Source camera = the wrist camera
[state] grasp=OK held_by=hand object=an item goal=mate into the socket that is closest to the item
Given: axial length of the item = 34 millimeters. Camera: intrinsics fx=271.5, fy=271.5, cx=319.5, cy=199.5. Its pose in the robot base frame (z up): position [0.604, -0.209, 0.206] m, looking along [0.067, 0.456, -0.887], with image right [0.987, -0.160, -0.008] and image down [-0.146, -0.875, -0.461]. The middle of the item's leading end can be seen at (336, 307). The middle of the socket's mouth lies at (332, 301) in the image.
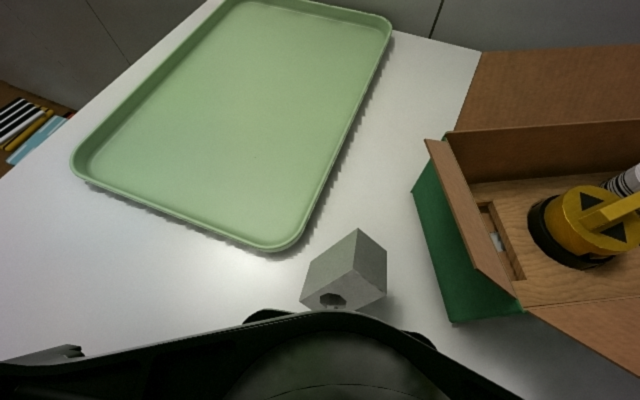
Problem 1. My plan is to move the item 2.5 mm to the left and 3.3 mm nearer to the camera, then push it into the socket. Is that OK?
Yes. It's already straight, so go ahead.
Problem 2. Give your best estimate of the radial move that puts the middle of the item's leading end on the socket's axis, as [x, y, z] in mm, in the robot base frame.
[-1.8, 2.3, 2.9]
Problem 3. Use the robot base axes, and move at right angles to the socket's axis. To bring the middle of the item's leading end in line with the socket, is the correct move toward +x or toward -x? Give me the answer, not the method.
-x
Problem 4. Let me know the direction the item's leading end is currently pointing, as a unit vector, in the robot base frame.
[0.35, 0.81, -0.48]
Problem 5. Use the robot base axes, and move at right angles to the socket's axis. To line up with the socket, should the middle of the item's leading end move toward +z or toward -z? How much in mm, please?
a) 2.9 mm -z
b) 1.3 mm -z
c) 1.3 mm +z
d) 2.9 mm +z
d
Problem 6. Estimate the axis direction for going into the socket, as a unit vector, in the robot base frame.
[0.33, 0.83, -0.46]
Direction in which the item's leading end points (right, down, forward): [0.22, -0.54, 0.81]
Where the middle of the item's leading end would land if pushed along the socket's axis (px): (336, 306)
